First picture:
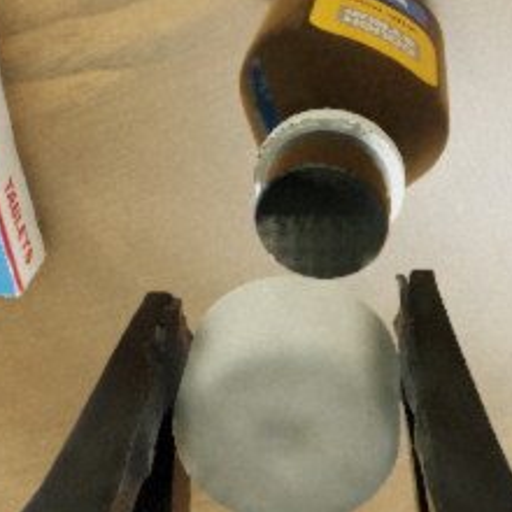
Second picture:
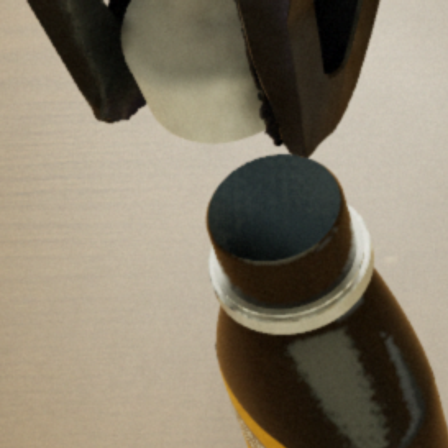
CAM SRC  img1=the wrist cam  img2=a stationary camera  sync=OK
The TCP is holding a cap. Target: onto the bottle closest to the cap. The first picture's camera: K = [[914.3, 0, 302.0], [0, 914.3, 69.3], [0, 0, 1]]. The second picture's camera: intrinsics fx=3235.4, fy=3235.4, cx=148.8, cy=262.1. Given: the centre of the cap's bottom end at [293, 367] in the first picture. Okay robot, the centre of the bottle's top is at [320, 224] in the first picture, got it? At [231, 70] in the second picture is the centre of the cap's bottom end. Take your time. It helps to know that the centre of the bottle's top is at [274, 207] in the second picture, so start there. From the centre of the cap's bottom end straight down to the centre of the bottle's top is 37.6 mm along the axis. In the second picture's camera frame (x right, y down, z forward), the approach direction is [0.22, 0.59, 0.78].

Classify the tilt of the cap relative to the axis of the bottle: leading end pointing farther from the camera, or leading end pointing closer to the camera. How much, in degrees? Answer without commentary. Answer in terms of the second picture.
farther, 1.3°
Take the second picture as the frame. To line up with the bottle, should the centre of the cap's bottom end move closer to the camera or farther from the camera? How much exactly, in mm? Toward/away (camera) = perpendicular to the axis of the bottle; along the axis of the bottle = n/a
0 mm
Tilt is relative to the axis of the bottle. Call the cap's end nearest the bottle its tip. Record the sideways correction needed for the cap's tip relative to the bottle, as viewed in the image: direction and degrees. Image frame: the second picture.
Left, 5.8°
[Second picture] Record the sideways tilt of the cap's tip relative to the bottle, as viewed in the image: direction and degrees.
Right, 5.8°
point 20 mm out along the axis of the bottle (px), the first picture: [307, 291]
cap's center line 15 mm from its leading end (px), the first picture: [284, 438]
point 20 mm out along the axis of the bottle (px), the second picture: [251, 136]
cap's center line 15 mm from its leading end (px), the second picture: [205, 16]
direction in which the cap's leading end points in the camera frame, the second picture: [0.31, 0.54, 0.78]
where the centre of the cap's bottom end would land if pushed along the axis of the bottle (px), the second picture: [274, 205]
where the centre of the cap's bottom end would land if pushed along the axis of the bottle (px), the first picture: [321, 226]
